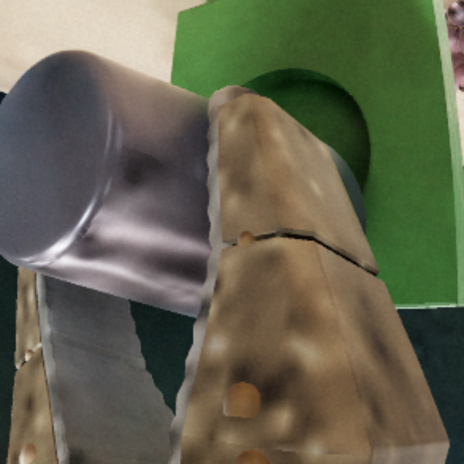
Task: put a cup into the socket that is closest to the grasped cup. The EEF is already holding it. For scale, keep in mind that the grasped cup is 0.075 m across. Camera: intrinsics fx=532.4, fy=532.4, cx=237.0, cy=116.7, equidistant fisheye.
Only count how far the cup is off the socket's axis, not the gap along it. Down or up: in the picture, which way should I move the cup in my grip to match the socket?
up

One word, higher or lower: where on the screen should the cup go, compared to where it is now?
higher

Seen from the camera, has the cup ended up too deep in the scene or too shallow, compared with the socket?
Too shallow

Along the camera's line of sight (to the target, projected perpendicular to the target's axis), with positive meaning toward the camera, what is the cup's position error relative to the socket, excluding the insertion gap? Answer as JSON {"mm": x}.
{"mm": 10.0}
